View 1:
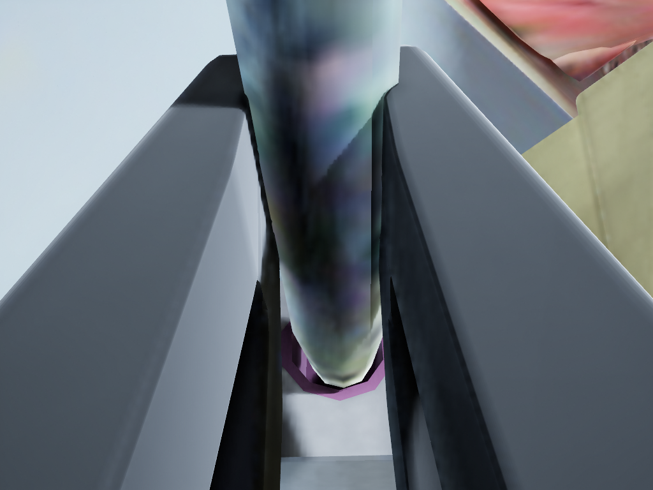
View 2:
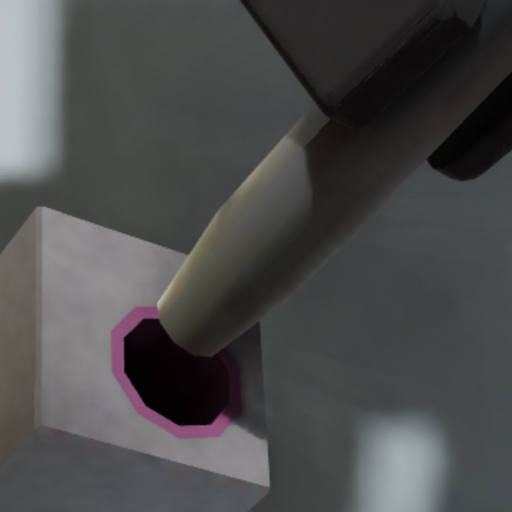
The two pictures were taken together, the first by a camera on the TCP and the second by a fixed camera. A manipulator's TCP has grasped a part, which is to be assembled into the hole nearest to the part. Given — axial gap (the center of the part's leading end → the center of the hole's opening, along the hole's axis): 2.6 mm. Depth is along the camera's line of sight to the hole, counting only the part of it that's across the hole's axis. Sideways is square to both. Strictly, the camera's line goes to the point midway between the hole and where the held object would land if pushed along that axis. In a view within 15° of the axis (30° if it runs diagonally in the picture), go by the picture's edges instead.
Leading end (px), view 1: (341, 357)
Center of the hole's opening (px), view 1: (337, 346)
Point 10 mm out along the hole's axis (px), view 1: (341, 294)
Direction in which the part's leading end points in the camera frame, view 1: [0.05, 0.50, 0.86]
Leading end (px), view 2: (189, 325)
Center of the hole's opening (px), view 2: (177, 371)
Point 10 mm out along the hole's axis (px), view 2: (238, 307)
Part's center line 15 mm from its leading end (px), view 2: (296, 210)
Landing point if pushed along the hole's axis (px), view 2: (173, 341)
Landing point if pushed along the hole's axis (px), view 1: (340, 369)
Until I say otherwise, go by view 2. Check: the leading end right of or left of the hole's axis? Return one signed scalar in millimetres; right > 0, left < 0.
-2
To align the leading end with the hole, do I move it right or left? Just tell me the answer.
Right
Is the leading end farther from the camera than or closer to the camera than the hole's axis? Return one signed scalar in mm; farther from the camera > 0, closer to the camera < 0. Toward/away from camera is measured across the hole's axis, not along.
2
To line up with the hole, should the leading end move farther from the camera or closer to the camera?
Closer
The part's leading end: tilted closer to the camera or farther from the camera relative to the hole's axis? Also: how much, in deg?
9° closer
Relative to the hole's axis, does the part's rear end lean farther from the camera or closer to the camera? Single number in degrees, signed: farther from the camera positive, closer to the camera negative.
9
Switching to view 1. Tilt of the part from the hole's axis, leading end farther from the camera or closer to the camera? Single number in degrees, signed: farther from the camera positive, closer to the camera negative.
8
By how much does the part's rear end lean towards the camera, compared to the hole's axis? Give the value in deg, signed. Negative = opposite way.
8
